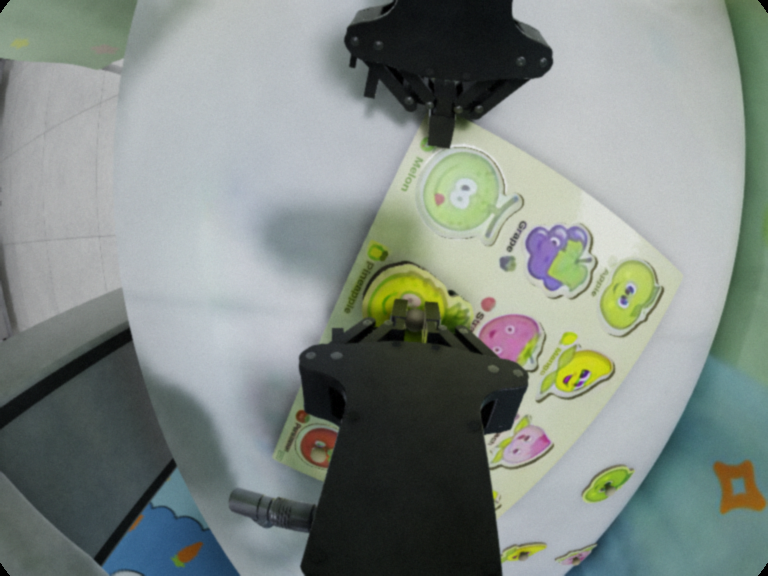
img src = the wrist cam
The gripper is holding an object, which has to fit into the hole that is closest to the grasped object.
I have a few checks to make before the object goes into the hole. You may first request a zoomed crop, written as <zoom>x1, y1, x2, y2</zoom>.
<zoom>330, 230, 510, 410</zoom>
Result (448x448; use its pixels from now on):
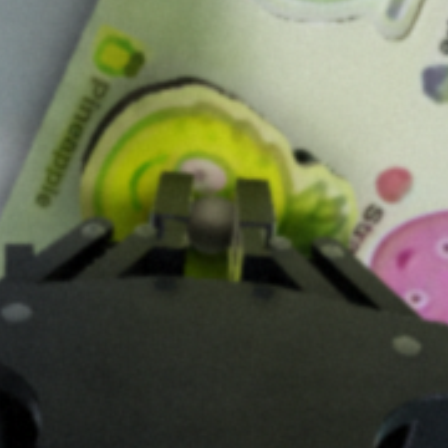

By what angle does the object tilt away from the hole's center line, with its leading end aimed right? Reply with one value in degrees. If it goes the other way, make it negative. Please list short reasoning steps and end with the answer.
Leading end at x=218, y=208
10 mm back along its center line: x=218, y=222
If it were straight, that would be at x=218, y=224
The difference has a component of 0.1 px left
At about 4.55 px/mm, that's 0.1 / 4.55 = 0.0 mm
Its back end leans asin(0.0 / 10) = 0° that way
Final answer: 0

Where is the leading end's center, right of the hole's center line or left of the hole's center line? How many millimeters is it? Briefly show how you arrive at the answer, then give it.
Leading end at x=218, y=208, hole at x=208, y=195
Gap along the axis ≈ 13.2 mm
Pushed straight in, it lands at x=217, y=189
Its miss has a component of 9.7 px right
Scale that way ≈ 4.04 px/mm
Offset = 9.7 / 4.04 = 2.4 mm
Final answer: 2.4 mm right

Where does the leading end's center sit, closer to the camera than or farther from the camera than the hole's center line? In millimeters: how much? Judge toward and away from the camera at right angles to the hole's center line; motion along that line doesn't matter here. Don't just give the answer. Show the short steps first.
Leading end at x=218, y=208, hole at x=208, y=195
Gap along the axis ≈ 13.2 mm
Pushed straight in, it lands at x=217, y=189
Its miss has a component of 5.1 px closer to the camera
Scale that way ≈ 3.82 px/mm
Offset = 5.1 / 3.82 = 1.3 mm
Final answer: 1.3 mm closer
